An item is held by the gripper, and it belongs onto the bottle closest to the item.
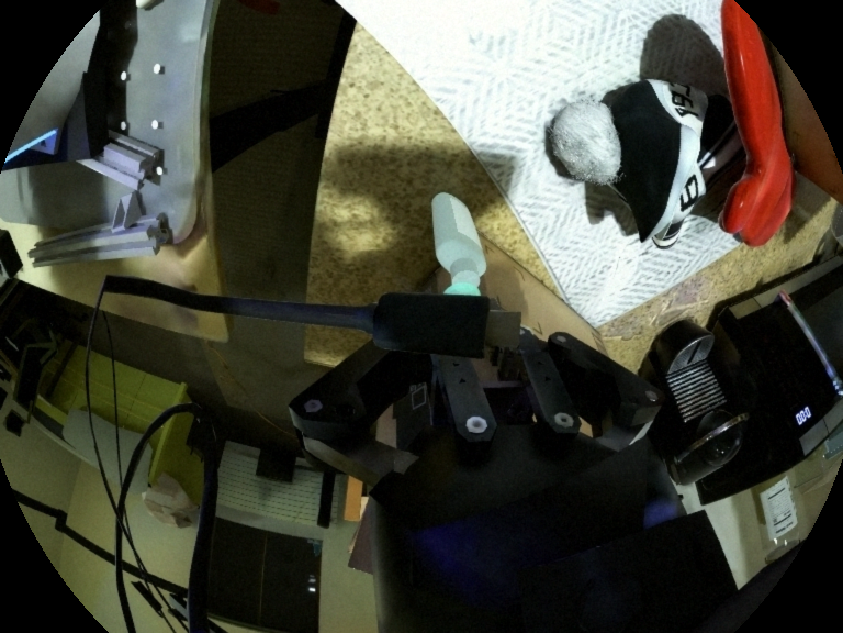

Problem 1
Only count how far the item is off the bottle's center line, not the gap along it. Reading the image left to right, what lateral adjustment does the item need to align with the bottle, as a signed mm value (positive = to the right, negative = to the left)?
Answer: +4 mm
